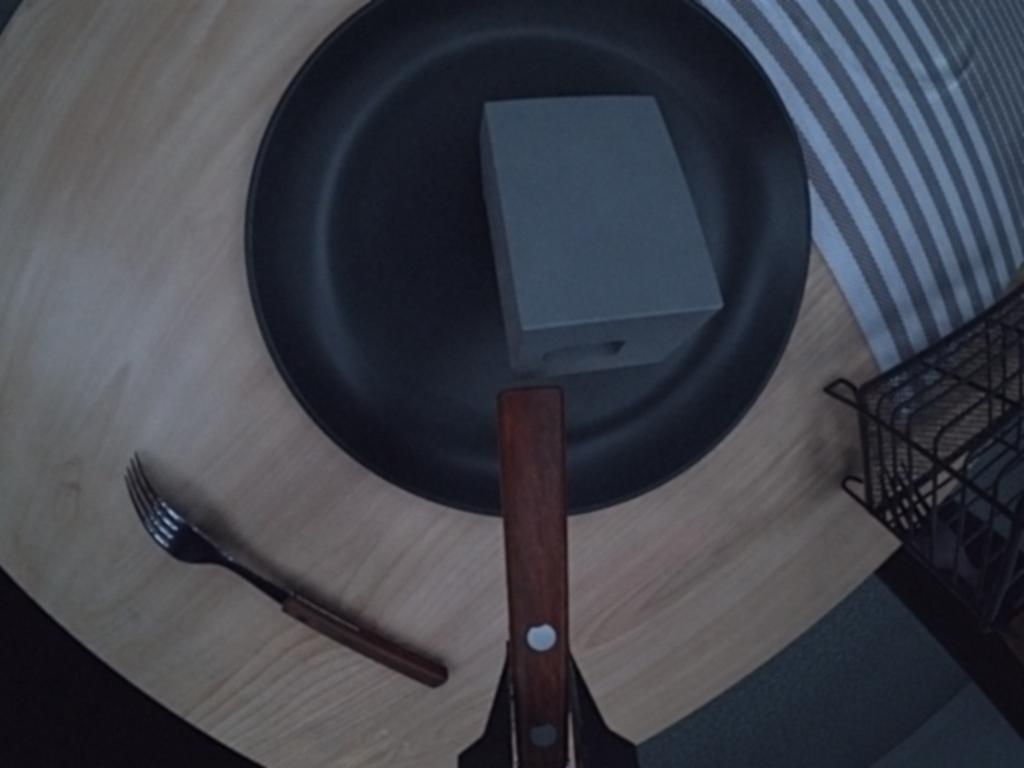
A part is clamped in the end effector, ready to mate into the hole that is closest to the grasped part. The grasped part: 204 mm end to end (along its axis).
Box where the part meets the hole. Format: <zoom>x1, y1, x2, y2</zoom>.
<zoom>360, 290, 710, 640</zoom>
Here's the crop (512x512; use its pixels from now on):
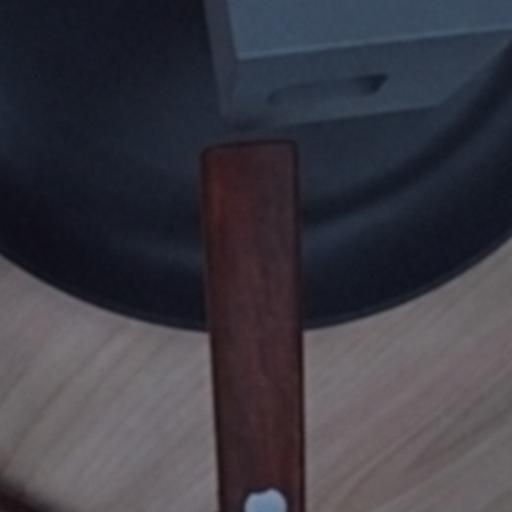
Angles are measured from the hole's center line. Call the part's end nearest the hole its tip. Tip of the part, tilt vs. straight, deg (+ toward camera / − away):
-1.7°
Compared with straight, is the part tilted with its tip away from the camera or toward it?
It's tilted with its tip away from the camera.
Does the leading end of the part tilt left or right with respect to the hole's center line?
right
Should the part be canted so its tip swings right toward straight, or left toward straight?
Left
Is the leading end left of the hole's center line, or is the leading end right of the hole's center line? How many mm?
left, 14.5 mm
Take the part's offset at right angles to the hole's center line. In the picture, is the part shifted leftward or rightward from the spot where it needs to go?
It's shifted leftward.
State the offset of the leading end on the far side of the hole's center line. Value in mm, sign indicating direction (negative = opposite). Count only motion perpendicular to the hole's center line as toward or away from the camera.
7.6
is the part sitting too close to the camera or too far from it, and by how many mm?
too far from the camera, 7.6 mm
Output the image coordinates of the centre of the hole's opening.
(325, 91)
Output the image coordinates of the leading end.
(247, 145)
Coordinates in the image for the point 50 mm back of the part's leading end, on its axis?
(259, 435)
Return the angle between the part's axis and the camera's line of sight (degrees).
77.2°
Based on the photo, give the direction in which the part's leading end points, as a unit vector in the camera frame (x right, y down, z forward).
[-0.03, -0.97, 0.23]
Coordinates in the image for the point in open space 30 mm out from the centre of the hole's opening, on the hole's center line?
(356, 272)
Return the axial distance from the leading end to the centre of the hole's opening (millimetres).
5.2 mm
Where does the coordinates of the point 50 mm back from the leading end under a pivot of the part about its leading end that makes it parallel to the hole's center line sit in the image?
(291, 431)
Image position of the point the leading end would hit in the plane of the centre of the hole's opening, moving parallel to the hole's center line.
(243, 116)
